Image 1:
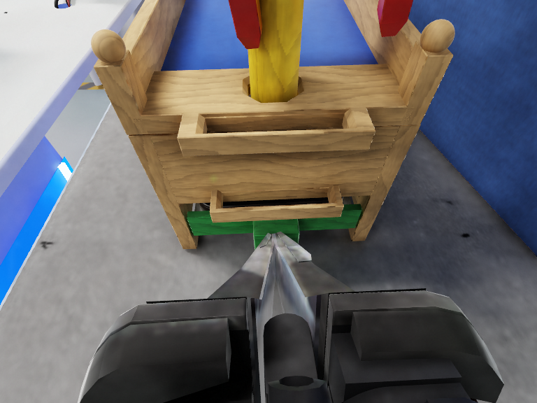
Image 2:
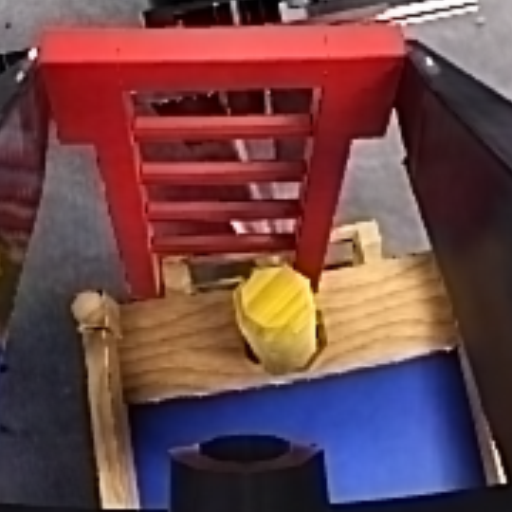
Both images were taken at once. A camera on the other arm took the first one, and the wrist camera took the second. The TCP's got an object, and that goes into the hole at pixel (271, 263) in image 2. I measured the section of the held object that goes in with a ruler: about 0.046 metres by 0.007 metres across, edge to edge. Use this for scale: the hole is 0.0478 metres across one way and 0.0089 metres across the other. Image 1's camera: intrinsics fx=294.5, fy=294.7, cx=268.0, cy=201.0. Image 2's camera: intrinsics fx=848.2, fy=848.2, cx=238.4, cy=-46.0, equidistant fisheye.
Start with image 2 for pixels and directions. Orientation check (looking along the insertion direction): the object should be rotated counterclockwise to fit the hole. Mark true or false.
True
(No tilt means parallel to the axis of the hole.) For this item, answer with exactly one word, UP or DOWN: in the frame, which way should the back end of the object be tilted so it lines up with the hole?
DOWN
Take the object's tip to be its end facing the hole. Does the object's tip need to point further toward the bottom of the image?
No
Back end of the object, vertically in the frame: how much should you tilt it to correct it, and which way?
10.5°, down
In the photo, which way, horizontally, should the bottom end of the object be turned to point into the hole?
Right
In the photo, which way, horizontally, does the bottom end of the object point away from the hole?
Left
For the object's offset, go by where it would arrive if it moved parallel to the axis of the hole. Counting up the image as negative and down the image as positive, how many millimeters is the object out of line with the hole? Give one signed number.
+12.2 mm
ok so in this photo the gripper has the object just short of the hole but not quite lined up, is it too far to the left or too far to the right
too far to the left
